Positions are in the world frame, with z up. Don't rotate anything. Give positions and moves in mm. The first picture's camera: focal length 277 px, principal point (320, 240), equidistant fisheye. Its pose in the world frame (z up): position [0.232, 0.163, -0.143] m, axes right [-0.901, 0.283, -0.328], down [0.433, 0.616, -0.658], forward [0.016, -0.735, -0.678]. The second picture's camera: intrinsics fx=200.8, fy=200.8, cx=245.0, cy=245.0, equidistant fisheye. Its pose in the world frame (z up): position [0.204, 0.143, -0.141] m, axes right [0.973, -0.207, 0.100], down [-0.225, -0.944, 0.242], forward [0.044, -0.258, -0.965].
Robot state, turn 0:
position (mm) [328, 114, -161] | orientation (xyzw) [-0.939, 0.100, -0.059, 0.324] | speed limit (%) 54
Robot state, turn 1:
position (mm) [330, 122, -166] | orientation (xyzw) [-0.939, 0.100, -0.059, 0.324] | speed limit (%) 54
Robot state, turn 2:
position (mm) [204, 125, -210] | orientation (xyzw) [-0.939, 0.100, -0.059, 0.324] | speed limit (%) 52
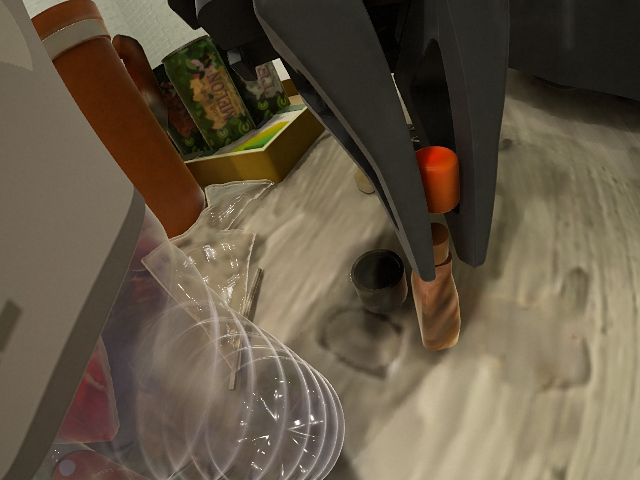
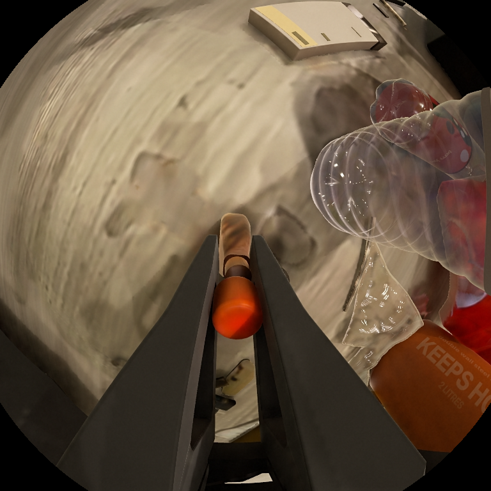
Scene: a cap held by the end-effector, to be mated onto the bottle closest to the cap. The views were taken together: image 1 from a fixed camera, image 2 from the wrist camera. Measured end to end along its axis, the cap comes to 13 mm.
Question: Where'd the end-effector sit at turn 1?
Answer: [330, 122, -166]
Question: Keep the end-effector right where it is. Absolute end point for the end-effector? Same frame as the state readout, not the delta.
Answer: [204, 125, -210]
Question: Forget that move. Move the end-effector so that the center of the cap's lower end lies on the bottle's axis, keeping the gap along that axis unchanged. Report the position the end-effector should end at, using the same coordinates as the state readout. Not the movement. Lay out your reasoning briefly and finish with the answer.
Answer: Now at [204, 125, -210]
Move by [2, 0, 0]
x: 204 + 2 = 206
y: 125 + 0 = 125
z: -210 + 0 = -210
=> [206, 125, -210]
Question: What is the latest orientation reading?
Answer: [-0.939, 0.100, -0.059, 0.324]
